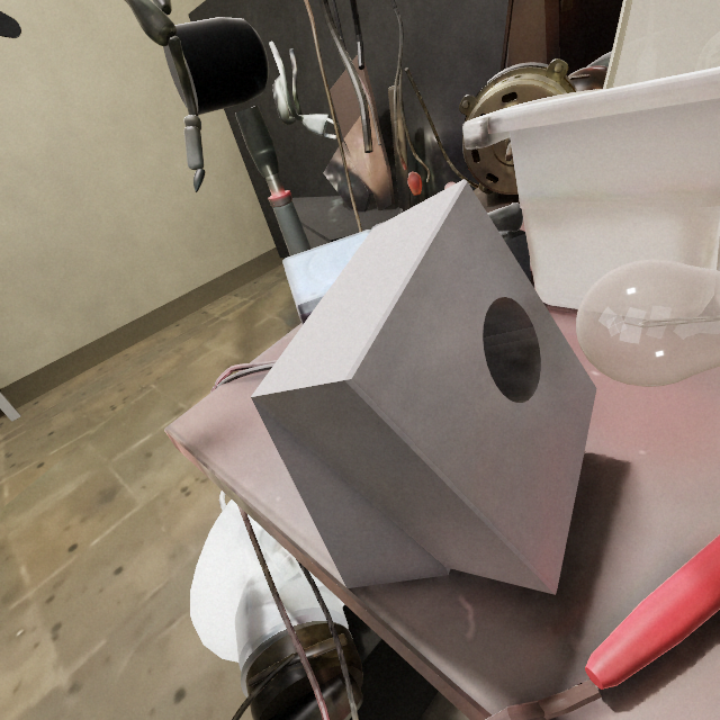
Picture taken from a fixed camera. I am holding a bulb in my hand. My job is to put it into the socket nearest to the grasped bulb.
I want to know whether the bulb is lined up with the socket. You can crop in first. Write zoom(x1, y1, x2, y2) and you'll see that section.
zoom(390, 180, 720, 510)
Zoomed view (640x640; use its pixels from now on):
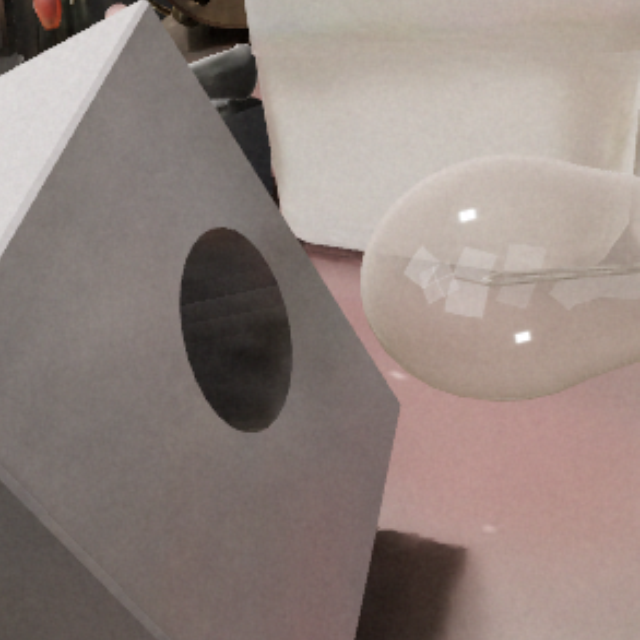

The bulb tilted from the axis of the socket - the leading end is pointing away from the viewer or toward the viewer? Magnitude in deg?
4° toward

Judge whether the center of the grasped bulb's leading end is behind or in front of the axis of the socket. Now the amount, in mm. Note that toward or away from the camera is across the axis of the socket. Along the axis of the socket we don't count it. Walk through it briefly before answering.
Leading end at (366, 289), socket at (240, 328)
Gap along the axis ≈ 15.0 mm
Pushed straight in, it lands at (244, 312)
Its miss has a component of 7.6 px away from the viewer
Scale that way ≈ 4.07 px/mm
Offset = 7.6 / 4.07 = 1.9 mm
Answer: 1.9 mm behind

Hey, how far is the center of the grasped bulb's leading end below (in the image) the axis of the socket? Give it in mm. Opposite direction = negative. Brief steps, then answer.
Leading end at (366, 289), socket at (240, 328)
Gap along the axis ≈ 15.0 mm
Pushed straight in, it lands at (244, 312)
Its miss has a component of 14.9 px toward the top of the picture
Scale that way ≈ 8.01 px/mm
Offset = 14.9 / 8.01 = 1.9 mm
Answer: -1.9

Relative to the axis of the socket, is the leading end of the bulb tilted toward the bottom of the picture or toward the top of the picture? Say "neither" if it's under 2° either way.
Up

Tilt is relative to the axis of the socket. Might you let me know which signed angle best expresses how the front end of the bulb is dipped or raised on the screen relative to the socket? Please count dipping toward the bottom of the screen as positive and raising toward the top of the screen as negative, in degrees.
-7°

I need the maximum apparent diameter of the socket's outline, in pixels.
208

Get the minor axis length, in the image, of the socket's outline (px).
106

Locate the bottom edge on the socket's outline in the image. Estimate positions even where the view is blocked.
(260, 431)

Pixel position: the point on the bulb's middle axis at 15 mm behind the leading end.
(524, 276)

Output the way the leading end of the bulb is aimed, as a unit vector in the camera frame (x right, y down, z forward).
[-0.72, 0.03, 0.70]

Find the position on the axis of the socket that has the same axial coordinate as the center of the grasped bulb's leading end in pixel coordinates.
(362, 306)
